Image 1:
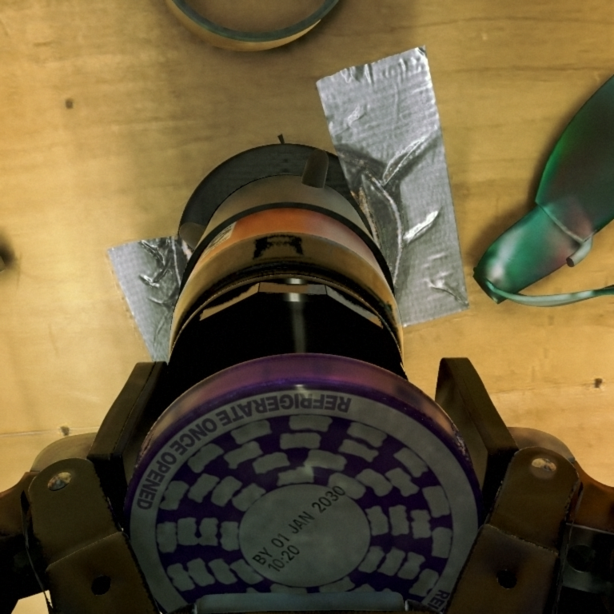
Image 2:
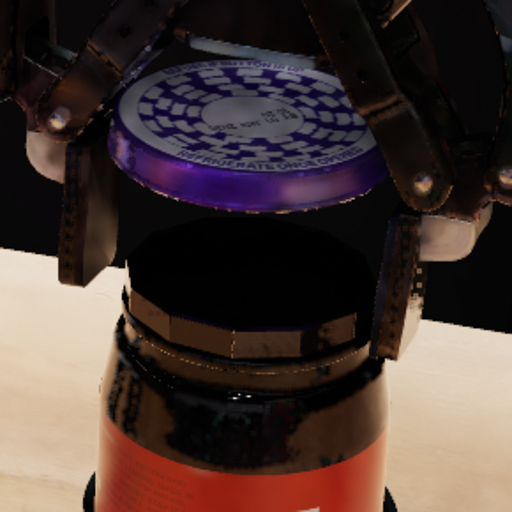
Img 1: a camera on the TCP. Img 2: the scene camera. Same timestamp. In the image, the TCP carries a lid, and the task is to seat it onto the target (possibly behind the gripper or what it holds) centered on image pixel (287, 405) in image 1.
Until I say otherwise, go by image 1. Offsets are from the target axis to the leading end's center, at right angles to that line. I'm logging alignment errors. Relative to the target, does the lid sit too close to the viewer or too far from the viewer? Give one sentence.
It sits too far from the viewer.
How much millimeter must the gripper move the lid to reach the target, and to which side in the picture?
3.3 mm to the left
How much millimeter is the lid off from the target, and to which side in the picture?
3.3 mm to the right
